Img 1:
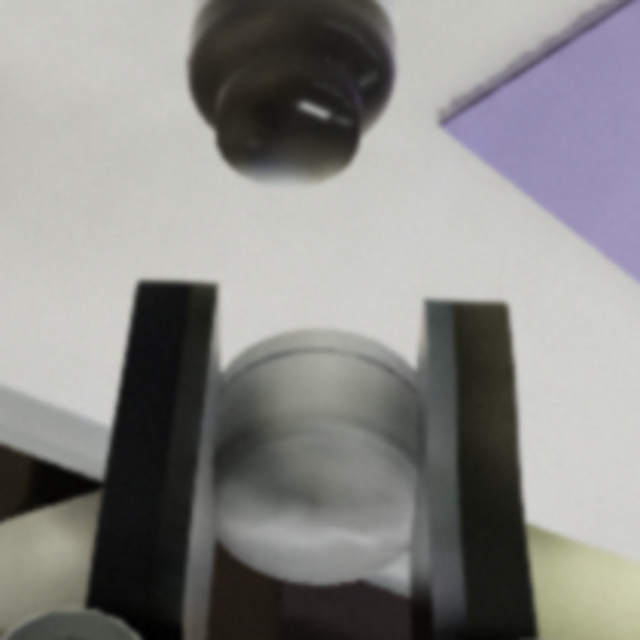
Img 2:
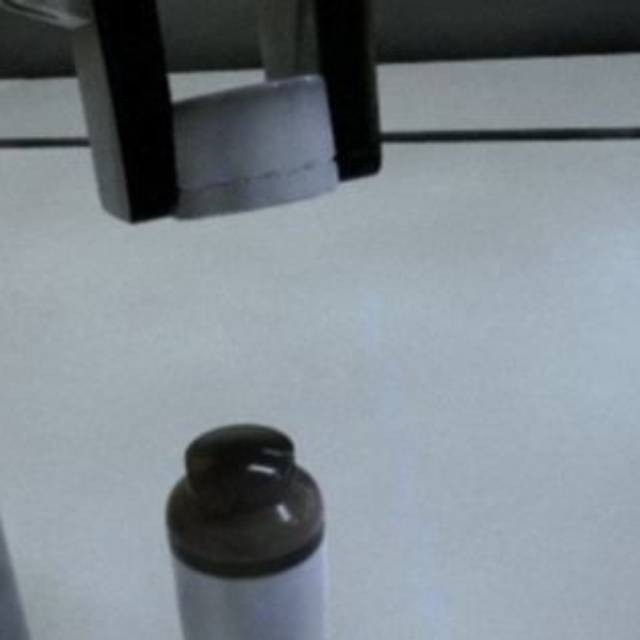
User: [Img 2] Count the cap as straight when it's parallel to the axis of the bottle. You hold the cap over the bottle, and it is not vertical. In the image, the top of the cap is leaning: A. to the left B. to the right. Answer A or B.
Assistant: A
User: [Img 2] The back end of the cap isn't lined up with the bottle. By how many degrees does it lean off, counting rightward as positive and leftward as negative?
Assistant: -5°
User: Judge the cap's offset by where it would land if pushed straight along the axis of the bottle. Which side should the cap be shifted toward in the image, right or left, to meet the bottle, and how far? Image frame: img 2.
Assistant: Left, 4.5 mm
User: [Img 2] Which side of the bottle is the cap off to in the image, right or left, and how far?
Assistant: Right, 4.5 mm
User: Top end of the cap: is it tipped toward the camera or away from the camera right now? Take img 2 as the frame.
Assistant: away
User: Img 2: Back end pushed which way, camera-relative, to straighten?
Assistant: Toward the camera.
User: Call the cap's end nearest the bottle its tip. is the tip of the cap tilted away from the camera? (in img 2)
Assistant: no
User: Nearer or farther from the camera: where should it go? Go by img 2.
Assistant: nearer
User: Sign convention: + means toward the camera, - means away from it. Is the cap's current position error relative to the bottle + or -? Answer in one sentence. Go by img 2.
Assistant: The error is -.
